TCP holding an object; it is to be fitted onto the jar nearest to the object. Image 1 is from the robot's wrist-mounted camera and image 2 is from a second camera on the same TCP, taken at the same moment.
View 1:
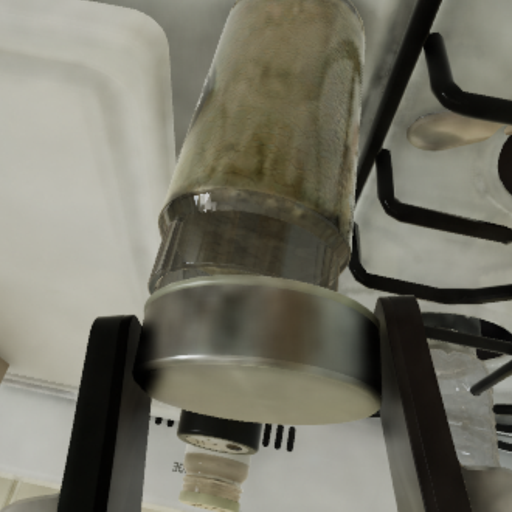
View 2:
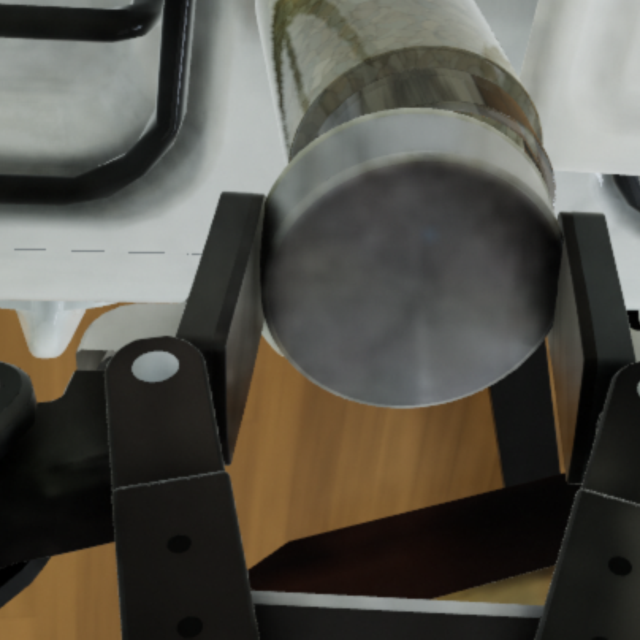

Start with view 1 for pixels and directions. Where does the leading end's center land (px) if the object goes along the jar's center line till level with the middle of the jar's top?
(264, 308)

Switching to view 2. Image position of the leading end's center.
(406, 238)

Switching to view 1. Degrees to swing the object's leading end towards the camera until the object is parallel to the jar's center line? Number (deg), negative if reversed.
-1

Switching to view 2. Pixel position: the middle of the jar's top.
(436, 211)

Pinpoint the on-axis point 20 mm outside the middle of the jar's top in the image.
(465, 289)

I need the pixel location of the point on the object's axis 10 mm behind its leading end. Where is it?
(414, 275)

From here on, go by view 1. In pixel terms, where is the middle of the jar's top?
(239, 309)

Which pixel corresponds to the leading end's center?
(262, 322)

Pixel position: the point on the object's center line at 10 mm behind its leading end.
(256, 377)

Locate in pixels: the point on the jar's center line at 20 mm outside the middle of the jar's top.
(218, 417)

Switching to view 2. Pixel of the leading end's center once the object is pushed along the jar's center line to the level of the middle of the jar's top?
(403, 227)

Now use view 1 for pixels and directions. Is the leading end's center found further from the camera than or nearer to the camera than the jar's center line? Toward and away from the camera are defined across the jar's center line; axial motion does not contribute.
nearer

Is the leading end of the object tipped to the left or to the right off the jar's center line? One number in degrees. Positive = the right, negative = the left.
-4

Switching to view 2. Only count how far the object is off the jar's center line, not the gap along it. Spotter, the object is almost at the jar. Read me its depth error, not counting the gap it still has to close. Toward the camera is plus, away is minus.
-0.7 mm

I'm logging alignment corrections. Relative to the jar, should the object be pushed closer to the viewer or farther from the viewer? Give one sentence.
It should be pushed closer to the viewer.
